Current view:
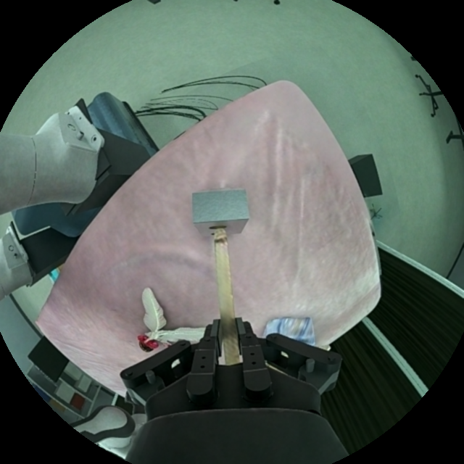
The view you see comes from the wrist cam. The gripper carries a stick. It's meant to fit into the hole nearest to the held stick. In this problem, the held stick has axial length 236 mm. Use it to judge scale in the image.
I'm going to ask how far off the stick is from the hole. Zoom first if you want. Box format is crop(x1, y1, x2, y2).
crop(160, 200, 260, 300)
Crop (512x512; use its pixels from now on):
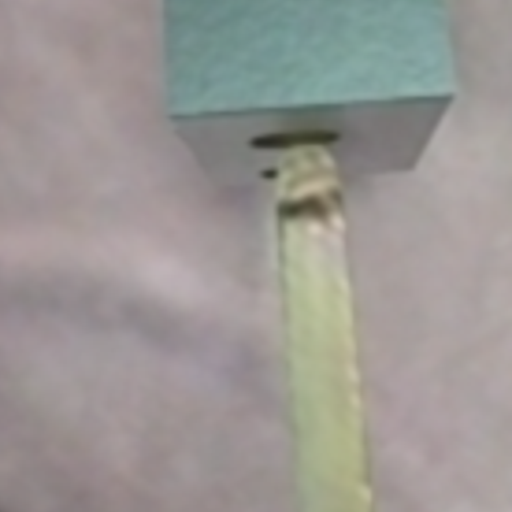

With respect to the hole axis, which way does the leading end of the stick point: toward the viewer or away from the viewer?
Away
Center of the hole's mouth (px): [294, 140]
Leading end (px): [305, 150]
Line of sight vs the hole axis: 77°
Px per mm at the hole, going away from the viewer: 1.0
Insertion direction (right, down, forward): [-0.09, -0.98, 0.19]
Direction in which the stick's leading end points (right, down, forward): [-0.10, -0.92, 0.38]
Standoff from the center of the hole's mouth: 2.6 mm
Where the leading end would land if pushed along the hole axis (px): [304, 139]
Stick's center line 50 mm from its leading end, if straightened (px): [323, 376]
